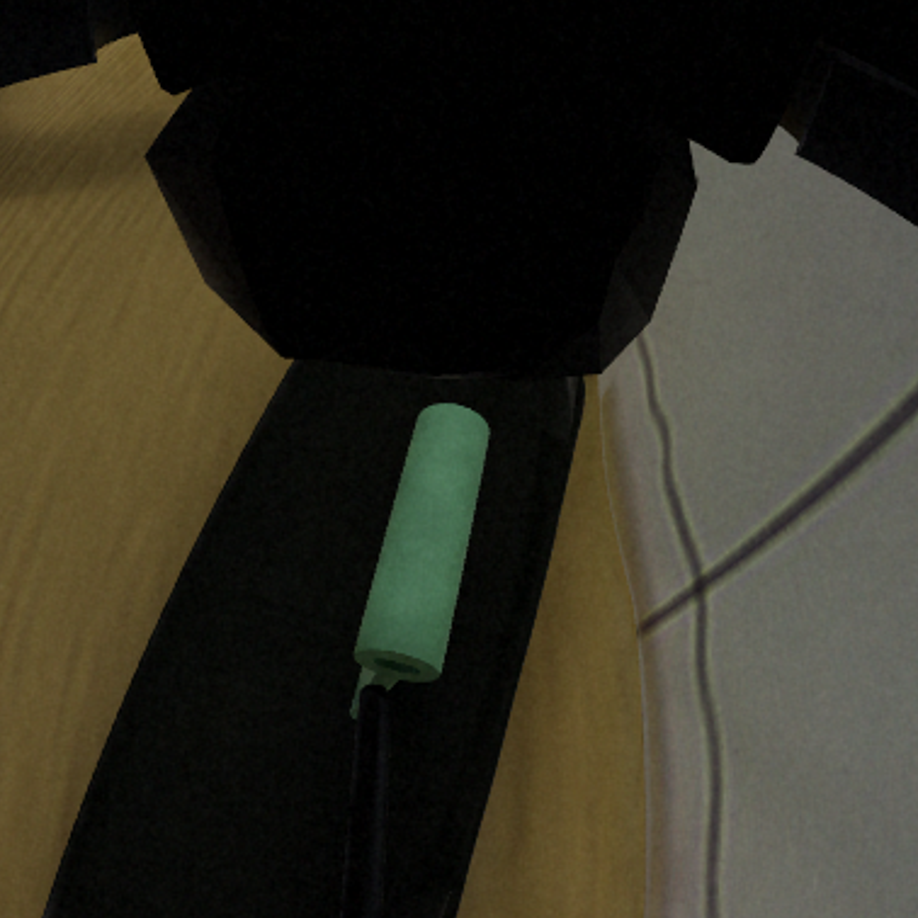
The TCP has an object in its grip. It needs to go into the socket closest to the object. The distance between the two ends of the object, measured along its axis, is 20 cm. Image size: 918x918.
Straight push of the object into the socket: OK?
Not yet. Swing the object's back end 9.4 deg left and 16.4 deg closer to the camera, pivoting on its leading end. Move the object 3 mm right and 2 mm closer to the camera. Then push it straight in.
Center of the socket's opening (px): (396, 666)
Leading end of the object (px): (375, 683)
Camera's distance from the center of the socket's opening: 9.6 cm
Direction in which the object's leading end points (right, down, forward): [0.07, -0.99, 0.10]
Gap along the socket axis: 3 mm
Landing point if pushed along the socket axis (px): (379, 666)
